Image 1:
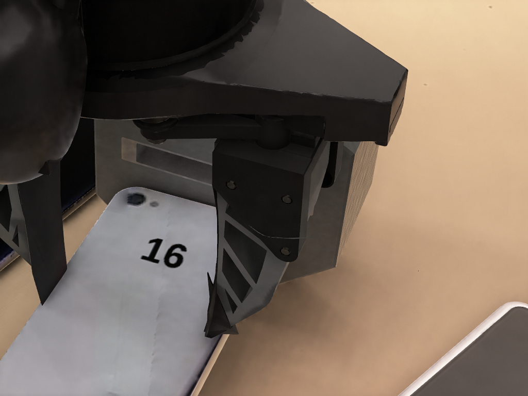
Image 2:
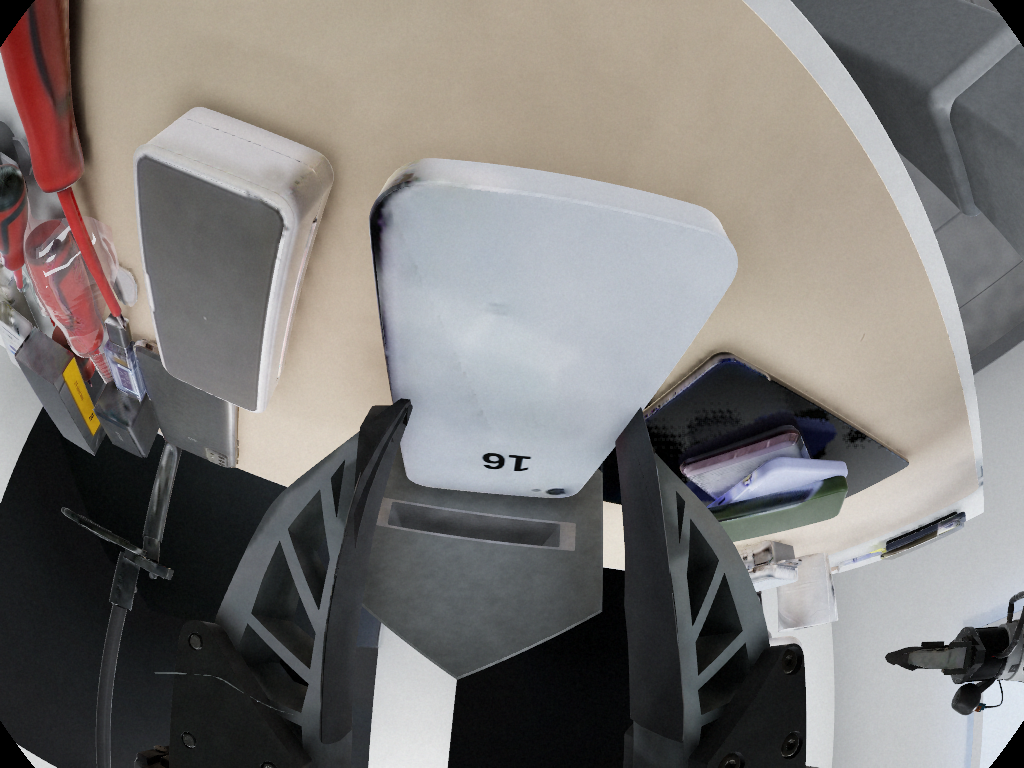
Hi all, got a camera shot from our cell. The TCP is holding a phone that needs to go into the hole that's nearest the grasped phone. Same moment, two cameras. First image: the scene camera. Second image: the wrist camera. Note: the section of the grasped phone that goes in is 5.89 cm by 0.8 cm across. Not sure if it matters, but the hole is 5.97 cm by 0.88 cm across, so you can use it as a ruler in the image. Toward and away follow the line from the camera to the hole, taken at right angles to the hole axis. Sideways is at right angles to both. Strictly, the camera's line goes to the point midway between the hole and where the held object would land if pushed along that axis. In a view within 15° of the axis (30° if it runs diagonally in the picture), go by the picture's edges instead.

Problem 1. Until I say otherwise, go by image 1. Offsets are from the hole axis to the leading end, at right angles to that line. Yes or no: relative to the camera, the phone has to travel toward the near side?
Yes
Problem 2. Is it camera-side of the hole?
No.
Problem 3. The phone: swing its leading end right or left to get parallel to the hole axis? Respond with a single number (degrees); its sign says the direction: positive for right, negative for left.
-1
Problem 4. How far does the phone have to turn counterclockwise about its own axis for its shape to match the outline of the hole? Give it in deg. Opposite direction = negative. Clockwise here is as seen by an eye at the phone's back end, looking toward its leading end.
-3
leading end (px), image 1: x=200, y=210
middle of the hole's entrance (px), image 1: x=216, y=176
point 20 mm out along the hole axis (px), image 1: x=194, y=213
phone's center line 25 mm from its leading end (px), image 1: x=173, y=257
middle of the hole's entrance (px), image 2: x=474, y=526
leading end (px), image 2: x=491, y=483
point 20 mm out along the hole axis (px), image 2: x=478, y=508
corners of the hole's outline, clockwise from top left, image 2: x=392, y=501, x=560, y=523, x=559, y=547, x=387, y=524
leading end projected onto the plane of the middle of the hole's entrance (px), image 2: x=491, y=485
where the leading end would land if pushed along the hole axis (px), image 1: x=203, y=206
